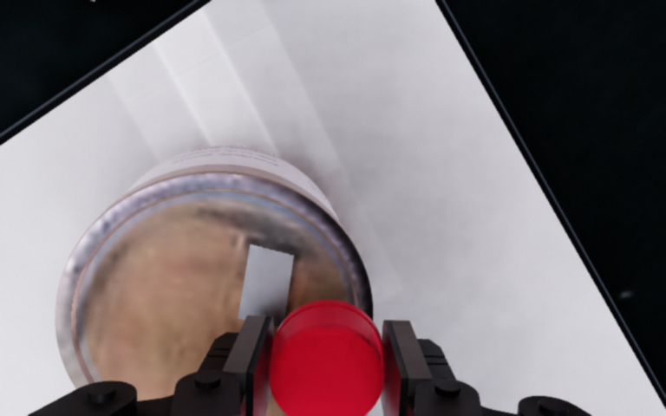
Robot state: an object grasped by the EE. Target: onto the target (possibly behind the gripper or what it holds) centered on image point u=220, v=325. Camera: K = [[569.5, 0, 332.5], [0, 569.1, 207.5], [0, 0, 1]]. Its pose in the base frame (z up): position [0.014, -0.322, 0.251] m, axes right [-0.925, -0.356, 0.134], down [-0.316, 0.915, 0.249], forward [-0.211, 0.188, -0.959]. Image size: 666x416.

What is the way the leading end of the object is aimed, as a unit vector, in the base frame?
[-0.13, -0.05, -0.99]
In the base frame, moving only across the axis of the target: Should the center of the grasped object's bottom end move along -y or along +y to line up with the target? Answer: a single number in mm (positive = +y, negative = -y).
4.3
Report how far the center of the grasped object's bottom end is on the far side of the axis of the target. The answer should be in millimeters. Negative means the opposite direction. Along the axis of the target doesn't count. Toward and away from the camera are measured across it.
7.6
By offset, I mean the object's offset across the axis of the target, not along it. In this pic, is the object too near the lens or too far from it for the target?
Too far
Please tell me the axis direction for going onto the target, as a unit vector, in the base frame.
[0.00, 0.00, -1.00]
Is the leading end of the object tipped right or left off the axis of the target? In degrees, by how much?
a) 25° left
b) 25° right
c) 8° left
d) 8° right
d
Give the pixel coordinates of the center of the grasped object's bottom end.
[327, 351]
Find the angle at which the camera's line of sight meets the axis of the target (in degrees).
26°
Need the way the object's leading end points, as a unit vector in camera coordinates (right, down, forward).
[0.01, -0.25, 0.97]
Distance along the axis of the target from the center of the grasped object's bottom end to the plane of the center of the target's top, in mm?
6.6 mm
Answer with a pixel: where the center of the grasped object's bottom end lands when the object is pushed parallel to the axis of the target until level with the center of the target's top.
[324, 339]
